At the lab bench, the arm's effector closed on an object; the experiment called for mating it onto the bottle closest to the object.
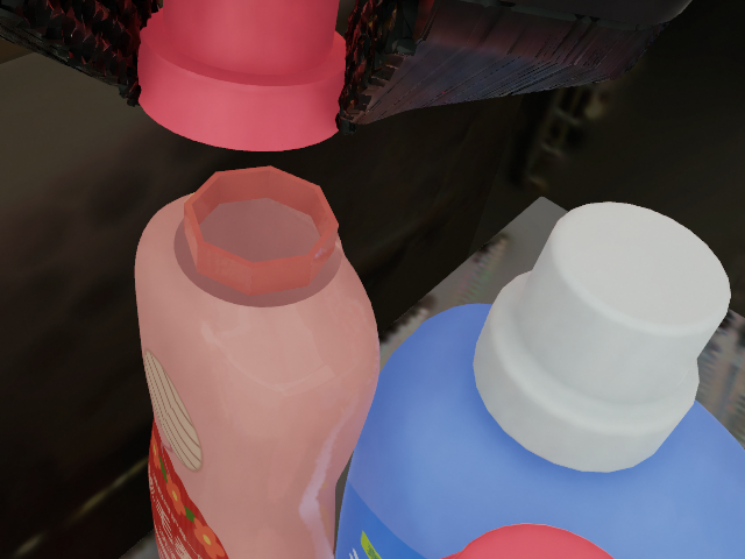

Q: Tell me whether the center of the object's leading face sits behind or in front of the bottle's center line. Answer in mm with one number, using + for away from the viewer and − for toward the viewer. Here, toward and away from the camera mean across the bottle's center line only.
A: 0

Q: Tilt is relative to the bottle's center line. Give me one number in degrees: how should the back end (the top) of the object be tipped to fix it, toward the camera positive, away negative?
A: +7.3°

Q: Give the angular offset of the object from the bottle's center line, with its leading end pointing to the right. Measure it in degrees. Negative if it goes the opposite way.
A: -1.2
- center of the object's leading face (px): [244, 97]
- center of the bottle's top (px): [261, 213]
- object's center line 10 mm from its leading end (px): [248, 42]
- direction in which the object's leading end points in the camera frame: [-0.17, 0.77, 0.62]
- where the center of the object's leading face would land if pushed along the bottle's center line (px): [239, 210]
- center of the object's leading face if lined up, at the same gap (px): [270, 101]
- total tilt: 7.4°
